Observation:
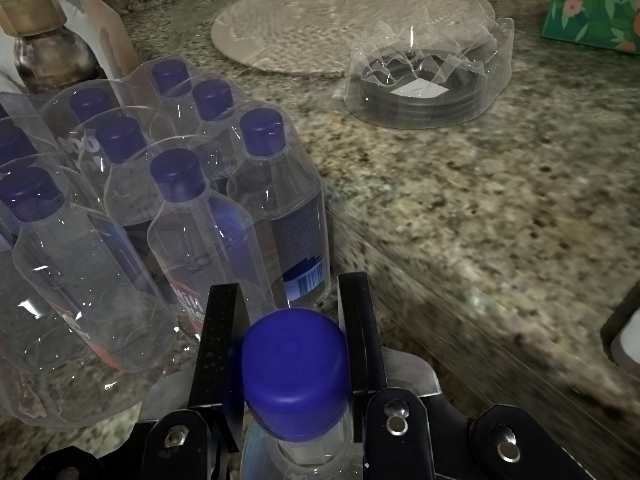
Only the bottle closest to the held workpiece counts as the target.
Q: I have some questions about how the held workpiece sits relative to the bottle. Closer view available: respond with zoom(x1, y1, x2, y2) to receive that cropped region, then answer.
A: zoom(200, 270, 390, 460)
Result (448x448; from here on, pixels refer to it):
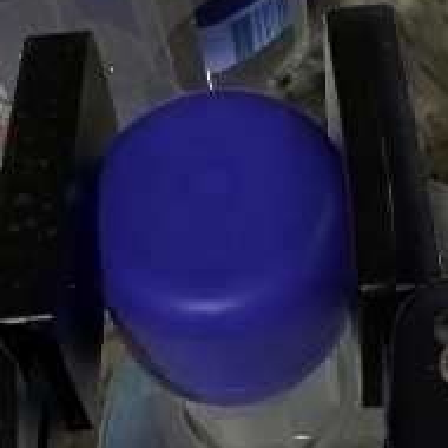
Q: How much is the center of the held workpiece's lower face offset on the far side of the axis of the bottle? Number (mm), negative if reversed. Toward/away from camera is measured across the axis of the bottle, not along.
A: -1.5
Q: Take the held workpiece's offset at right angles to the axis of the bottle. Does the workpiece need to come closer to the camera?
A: No.
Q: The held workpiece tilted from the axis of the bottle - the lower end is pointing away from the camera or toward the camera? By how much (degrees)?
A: 3.2 degrees toward
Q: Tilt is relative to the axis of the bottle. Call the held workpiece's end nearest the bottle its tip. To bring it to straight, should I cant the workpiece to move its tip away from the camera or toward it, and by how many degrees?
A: Tip away from the camera, 3.2°
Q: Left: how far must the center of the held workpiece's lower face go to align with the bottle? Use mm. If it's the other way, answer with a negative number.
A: -0.5
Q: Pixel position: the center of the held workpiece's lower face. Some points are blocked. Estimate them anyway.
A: (234, 279)
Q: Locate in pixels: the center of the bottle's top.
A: (250, 329)
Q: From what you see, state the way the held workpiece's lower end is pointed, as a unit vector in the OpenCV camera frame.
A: [0.08, 0.73, 0.68]
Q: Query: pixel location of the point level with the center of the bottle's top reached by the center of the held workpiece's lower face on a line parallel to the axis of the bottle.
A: (249, 341)
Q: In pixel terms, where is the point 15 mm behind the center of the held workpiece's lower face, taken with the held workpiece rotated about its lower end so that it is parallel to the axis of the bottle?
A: (219, 220)
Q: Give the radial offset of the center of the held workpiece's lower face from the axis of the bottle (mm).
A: 1.6
